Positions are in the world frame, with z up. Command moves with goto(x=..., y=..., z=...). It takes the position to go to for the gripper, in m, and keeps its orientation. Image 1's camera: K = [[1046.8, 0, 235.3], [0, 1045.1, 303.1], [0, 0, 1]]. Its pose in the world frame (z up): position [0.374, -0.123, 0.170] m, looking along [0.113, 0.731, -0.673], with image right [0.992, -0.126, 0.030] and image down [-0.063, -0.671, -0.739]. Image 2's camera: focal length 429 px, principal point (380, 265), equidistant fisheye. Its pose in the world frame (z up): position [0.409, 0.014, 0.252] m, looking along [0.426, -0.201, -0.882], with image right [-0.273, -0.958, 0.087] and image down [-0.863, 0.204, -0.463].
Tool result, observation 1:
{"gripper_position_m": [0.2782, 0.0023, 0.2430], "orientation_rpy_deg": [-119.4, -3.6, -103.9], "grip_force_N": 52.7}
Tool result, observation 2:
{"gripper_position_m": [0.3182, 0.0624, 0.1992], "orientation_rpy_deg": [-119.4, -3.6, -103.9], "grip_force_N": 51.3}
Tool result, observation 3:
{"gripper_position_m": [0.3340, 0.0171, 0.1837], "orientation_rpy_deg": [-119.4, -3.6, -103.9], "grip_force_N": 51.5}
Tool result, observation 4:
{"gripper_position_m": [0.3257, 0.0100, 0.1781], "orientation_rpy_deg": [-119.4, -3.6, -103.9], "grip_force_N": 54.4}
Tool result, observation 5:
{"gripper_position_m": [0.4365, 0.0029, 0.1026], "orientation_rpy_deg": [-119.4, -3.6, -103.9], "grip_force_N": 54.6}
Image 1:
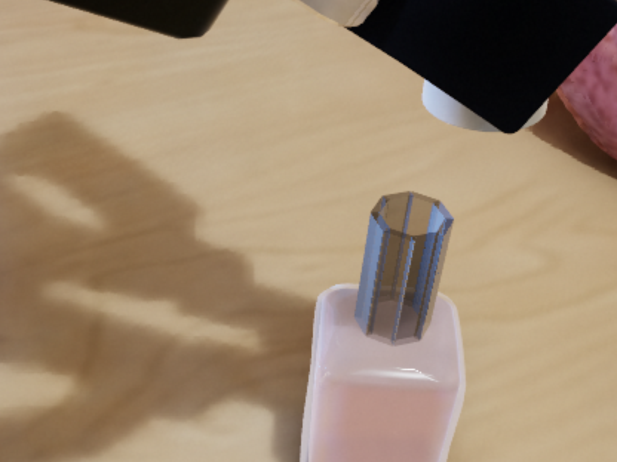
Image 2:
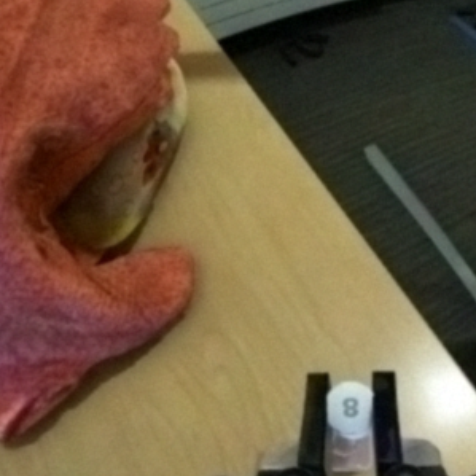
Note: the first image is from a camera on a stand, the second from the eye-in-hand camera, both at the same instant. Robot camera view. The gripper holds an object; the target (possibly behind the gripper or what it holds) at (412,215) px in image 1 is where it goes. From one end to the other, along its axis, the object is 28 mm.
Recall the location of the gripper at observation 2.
[0.3182, 0.0624, 0.1992]
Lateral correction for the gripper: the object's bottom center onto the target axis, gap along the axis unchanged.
goto(x=0.4306, y=0.0079, z=0.1026)
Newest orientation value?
[-119.4, -3.6, -103.9]
